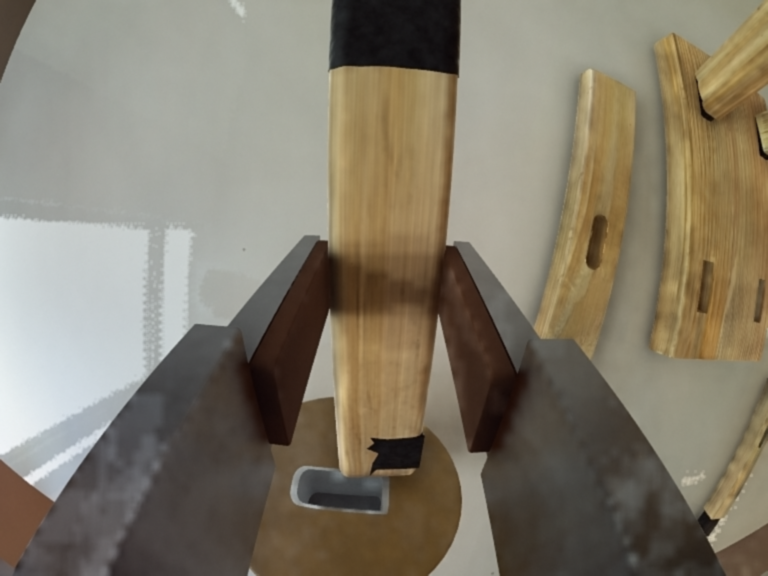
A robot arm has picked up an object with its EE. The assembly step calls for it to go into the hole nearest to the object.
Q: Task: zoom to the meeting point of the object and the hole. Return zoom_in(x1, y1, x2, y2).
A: zoom_in(180, 170, 560, 550)
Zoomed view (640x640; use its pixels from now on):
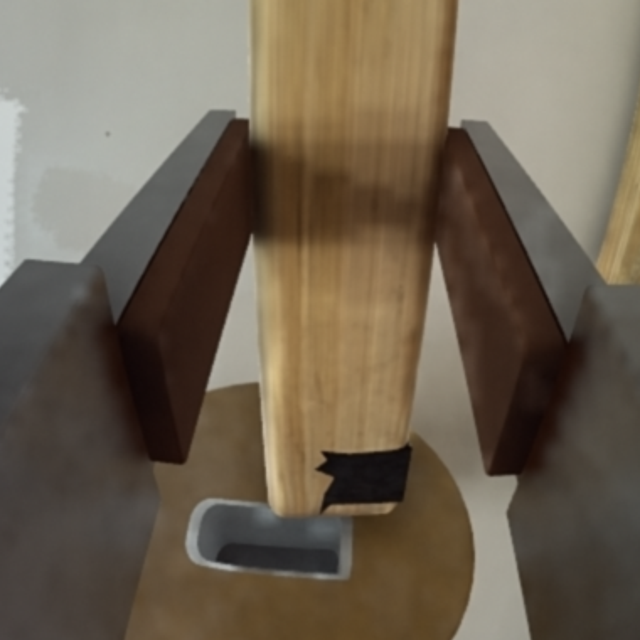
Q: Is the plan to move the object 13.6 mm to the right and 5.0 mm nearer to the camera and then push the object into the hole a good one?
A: Not yet. That move goes the wrong way. Swing the object's back end 10.7 degrees nearer to the camera, pivoting on its leading end. Roll it 6.6 degrees clockwise, as seen from its back end. Shift the object 13.6 mm to the left and 5.0 mm nearer to the camera. Then guide it straight in.
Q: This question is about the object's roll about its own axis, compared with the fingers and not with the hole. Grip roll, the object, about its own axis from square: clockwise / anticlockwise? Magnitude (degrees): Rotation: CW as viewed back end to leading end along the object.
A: Anticlockwise, 5.7 degrees
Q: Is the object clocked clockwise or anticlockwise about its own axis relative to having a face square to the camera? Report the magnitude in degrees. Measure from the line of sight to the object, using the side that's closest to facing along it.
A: Anticlockwise, 5.9 degrees
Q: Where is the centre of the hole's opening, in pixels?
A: (268, 537)
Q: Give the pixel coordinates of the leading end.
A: (333, 499)
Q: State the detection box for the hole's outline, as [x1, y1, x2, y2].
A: [197, 504, 341, 573]
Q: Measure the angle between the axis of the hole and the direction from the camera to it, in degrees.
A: 22.6 degrees
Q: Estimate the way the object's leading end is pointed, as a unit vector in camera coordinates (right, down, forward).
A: [-0.04, 0.91, 0.41]
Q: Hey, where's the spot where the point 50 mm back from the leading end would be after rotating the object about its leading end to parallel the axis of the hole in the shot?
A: (340, 340)
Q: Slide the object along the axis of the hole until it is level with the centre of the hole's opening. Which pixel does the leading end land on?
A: (332, 513)
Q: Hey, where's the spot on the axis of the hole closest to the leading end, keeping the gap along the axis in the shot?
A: (266, 523)
